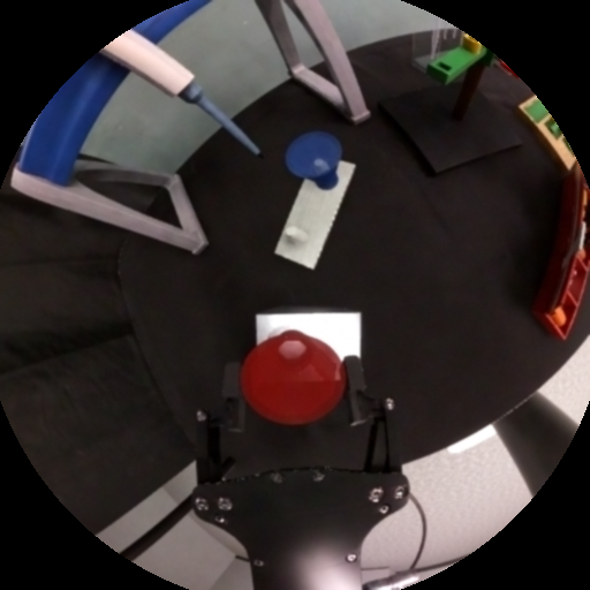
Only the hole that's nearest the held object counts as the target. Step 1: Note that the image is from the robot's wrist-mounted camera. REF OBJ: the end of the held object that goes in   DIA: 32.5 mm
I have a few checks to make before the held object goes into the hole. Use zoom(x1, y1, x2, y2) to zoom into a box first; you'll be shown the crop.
zoom(220, 310, 340, 430)
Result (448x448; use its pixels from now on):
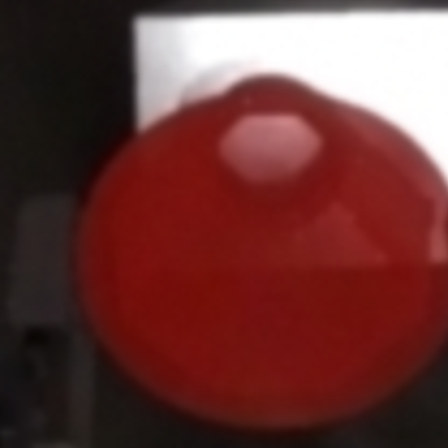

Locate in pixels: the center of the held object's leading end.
[270, 136]

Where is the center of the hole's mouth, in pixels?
[256, 135]

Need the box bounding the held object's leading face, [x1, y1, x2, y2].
[203, 72, 337, 198]

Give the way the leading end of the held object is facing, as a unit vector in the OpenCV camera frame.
[-0.02, -0.07, 1.00]

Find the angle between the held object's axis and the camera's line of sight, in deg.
18°

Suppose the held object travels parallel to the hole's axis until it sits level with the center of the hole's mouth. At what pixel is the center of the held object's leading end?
[270, 135]

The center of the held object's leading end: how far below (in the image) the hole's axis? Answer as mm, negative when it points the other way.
-0.1

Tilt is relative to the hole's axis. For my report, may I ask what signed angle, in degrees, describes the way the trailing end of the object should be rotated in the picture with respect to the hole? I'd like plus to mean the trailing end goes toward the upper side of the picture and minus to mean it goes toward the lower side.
+6°

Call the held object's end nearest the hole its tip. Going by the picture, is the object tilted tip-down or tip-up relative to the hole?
tip-up
